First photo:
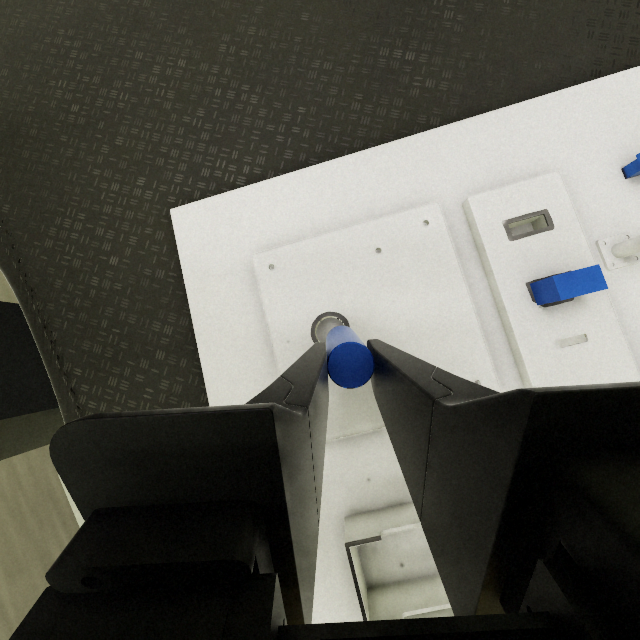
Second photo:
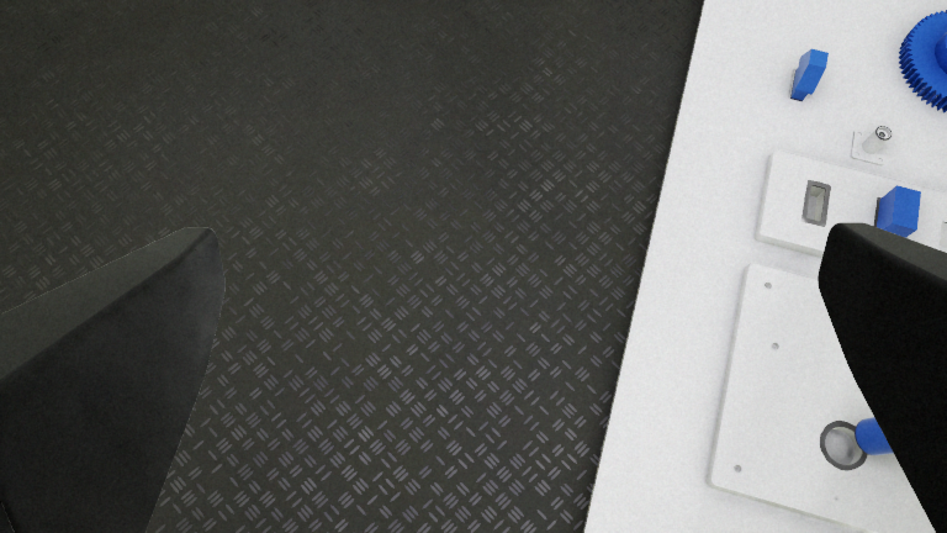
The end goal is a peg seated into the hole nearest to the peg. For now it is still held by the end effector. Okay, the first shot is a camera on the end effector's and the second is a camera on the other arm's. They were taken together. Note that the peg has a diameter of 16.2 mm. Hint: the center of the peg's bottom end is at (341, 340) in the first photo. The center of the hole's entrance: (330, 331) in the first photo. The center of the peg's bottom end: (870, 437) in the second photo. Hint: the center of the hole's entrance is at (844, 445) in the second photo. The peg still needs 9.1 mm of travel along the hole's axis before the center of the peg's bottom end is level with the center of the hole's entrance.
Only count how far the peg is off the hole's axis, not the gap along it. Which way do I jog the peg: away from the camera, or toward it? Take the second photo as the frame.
toward
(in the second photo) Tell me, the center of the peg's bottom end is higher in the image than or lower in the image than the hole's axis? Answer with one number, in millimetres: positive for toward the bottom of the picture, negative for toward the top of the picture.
-0.5
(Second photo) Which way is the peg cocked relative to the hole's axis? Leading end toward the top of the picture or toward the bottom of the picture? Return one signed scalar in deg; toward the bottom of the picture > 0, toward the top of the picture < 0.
-5
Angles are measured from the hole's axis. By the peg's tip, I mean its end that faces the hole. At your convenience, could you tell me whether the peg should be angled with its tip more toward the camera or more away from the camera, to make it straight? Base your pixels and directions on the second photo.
Away
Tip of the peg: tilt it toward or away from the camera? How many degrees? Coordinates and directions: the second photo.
Away, 11°
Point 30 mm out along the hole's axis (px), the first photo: (326, 327)
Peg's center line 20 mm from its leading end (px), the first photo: (344, 348)
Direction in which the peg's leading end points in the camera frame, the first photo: [0.02, -0.09, 1.00]
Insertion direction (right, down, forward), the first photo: [0.09, 0.10, 0.99]
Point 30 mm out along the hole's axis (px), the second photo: (876, 436)
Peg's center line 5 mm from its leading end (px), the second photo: (877, 435)
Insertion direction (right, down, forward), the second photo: [-0.01, 0.34, 0.94]
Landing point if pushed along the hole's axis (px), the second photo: (860, 439)
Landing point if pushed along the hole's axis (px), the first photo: (341, 341)
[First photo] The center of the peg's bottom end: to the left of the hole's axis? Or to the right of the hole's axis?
Right
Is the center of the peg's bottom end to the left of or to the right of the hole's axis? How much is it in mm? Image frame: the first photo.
6.3 mm right
